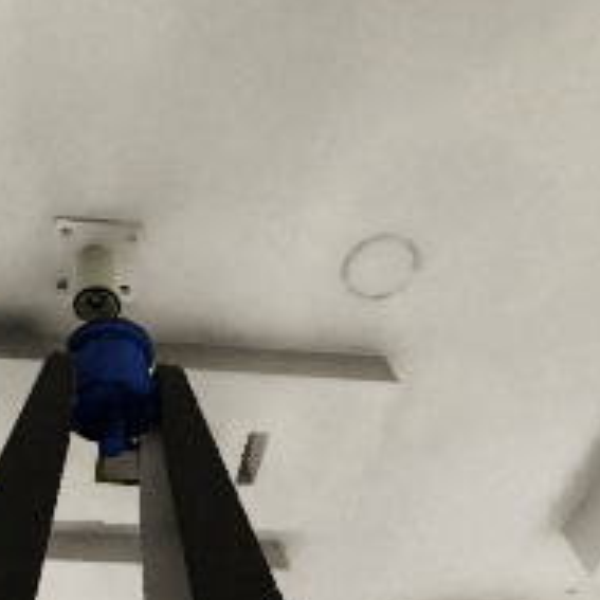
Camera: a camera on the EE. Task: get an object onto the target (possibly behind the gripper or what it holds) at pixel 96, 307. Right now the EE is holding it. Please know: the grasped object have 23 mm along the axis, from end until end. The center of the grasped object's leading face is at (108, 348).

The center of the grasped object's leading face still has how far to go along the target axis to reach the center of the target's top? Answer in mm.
7.4 mm
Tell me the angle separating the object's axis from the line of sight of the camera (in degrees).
40°
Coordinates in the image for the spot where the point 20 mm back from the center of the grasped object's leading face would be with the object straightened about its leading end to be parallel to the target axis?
(111, 437)
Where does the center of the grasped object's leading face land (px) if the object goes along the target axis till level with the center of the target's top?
(108, 321)
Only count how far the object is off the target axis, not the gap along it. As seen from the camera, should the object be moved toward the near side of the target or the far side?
near
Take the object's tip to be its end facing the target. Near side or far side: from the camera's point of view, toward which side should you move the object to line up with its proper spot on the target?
Near side
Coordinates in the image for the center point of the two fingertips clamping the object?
(104, 371)
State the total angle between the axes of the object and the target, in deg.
0°
